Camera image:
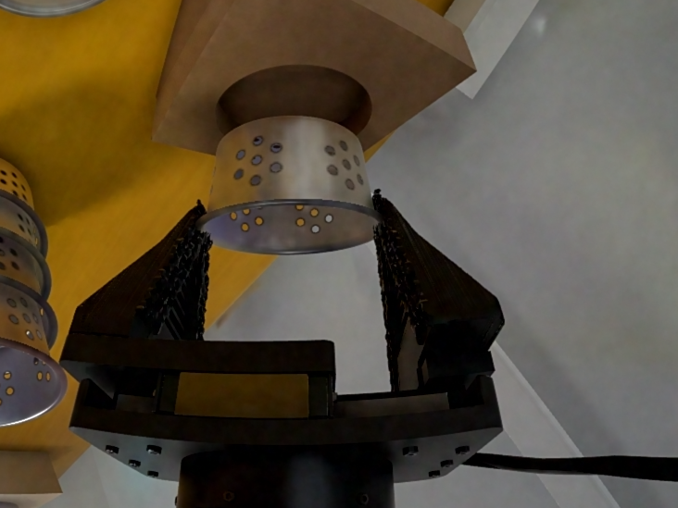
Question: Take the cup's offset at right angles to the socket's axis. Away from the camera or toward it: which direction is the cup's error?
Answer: Away from the camera.

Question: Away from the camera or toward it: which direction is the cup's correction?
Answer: Toward the camera.

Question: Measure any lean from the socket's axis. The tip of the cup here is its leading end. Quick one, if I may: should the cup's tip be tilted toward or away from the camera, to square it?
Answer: Away

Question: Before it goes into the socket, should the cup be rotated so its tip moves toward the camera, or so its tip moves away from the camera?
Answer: It should be rotated so its tip moves away from the camera.

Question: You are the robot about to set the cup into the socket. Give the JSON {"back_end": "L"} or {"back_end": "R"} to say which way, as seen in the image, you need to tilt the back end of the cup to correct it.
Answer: {"back_end": "R"}

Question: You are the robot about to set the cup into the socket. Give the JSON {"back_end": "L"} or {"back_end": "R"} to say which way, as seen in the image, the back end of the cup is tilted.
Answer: {"back_end": "L"}

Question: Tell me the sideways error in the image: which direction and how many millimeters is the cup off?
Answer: Left, 2.8 mm

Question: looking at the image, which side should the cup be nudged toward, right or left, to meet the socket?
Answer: right
